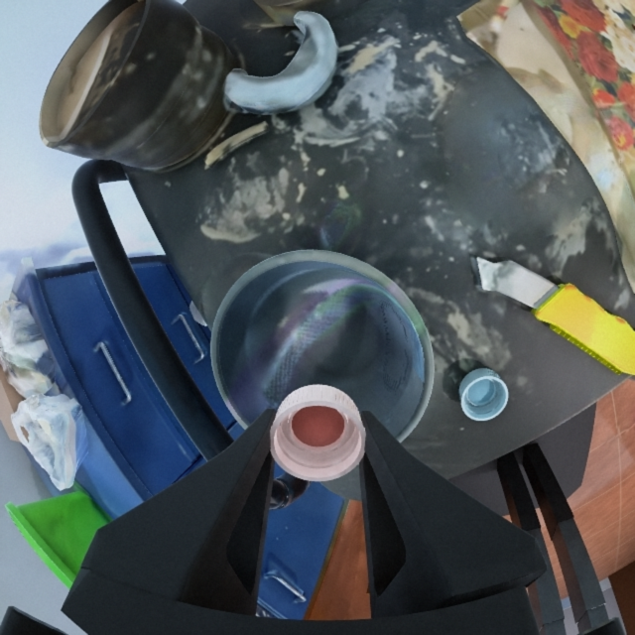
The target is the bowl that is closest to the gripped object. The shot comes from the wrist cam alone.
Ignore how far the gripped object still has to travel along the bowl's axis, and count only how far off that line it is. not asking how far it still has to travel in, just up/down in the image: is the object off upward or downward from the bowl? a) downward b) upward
a
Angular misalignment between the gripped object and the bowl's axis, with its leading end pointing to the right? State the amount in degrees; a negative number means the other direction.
-15
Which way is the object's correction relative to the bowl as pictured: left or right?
Left
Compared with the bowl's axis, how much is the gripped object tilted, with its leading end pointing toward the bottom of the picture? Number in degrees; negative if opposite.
+4
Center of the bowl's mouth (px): (310, 373)
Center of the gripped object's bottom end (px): (318, 421)
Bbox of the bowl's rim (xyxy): [215, 259, 424, 463]
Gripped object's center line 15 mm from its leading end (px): (317, 442)
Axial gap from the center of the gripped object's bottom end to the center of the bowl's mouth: 31.2 mm
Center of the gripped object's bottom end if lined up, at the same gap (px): (285, 404)
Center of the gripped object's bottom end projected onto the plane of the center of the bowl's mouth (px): (337, 386)
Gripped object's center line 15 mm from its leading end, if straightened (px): (305, 443)
